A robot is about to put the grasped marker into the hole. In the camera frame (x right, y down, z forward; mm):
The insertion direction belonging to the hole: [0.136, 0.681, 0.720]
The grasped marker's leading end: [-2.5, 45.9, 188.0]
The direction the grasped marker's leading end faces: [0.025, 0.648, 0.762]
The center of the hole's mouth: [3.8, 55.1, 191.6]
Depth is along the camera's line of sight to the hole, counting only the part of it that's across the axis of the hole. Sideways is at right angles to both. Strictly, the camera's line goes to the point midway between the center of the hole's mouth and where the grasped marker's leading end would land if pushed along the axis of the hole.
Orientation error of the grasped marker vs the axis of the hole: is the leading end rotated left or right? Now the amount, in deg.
Left, 5°

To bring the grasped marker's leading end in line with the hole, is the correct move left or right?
Right

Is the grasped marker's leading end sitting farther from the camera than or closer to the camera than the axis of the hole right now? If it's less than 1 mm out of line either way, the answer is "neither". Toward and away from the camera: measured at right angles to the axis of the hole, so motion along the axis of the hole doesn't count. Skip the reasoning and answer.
Farther

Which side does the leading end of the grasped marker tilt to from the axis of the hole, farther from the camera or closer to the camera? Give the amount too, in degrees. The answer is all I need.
Farther, 4°
